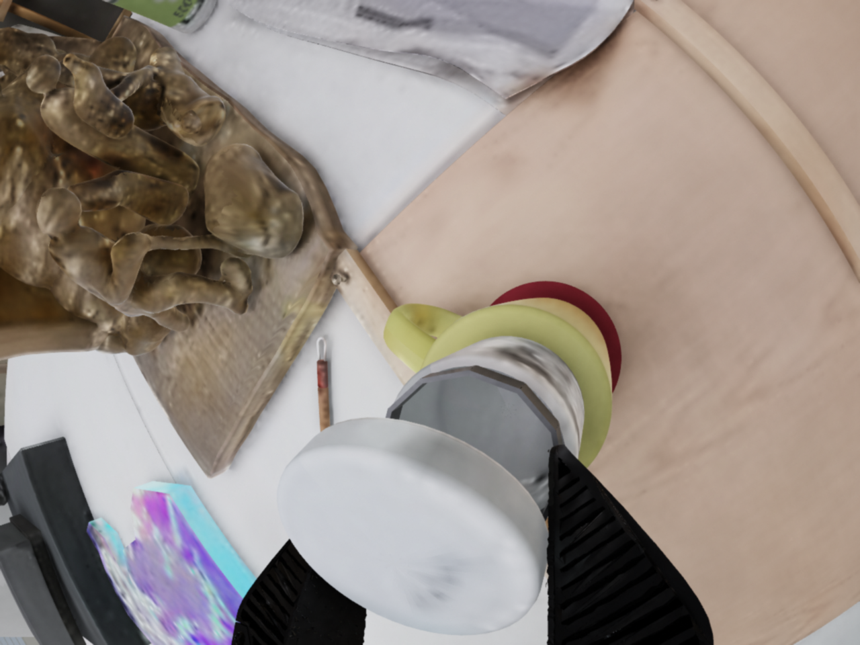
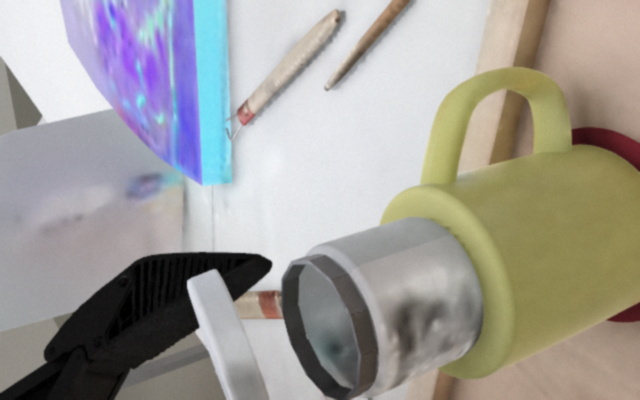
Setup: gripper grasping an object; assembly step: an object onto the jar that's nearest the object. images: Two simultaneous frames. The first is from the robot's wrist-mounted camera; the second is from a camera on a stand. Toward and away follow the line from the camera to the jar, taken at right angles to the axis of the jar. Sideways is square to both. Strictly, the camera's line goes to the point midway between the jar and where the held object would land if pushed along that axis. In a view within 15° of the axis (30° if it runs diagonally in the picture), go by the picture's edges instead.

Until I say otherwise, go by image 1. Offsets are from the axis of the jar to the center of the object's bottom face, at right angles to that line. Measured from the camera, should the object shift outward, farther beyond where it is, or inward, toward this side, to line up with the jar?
Inward
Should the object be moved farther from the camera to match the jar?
No
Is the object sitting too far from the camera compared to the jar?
Yes
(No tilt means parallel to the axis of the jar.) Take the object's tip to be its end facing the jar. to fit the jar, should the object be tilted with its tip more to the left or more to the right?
right
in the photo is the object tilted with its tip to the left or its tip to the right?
left
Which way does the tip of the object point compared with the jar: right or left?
Left
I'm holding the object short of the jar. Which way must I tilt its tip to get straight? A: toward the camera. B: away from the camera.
B
